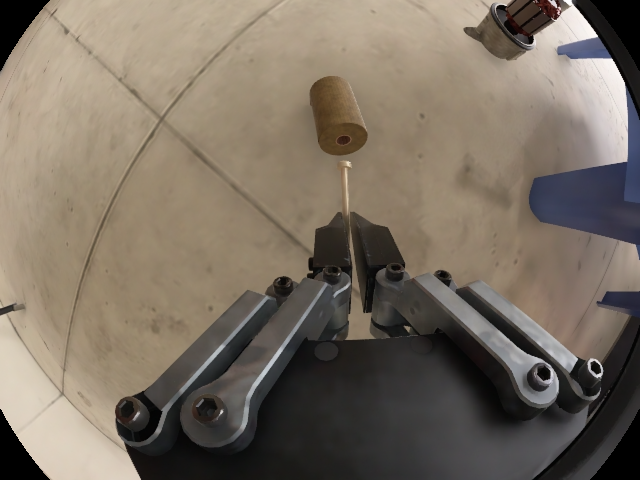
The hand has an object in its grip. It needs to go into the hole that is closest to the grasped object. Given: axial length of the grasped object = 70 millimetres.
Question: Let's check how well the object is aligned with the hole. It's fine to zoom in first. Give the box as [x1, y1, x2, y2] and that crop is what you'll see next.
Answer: [270, 100, 390, 220]
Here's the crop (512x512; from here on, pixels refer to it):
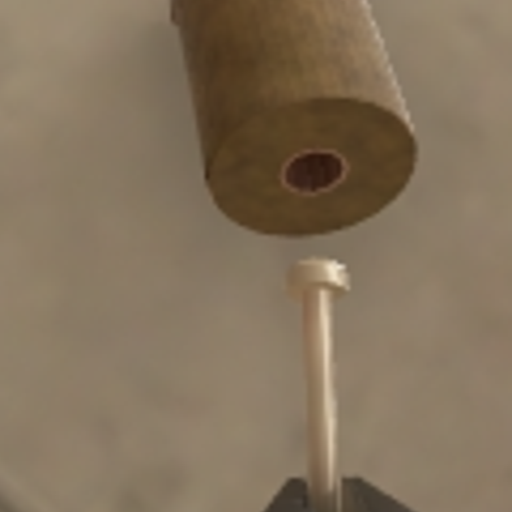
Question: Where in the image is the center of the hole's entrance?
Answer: (313,171)
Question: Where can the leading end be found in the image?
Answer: (315,267)
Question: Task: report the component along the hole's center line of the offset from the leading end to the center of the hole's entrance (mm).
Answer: 23
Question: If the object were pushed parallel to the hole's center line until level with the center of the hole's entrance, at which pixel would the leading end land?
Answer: (284,141)
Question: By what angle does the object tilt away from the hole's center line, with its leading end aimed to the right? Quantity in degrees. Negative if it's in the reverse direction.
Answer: 10
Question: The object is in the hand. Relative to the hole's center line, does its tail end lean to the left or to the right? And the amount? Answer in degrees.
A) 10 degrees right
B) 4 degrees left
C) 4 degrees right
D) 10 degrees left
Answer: D
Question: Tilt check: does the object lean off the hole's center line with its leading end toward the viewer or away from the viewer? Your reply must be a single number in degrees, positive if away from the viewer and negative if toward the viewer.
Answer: -13
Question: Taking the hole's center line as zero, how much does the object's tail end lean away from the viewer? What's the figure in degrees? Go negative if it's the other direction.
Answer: 13
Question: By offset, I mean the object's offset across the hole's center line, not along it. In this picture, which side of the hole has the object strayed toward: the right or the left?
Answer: It has strayed toward the left.
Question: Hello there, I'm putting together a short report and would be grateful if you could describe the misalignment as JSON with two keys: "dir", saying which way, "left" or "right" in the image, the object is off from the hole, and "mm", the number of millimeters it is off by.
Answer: {"dir": "left", "mm": 3}
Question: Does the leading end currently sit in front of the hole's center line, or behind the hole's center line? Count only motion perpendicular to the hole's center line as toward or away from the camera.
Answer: in front
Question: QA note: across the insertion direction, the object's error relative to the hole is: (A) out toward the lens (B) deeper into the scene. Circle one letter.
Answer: A
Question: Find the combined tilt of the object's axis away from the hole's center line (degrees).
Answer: 16
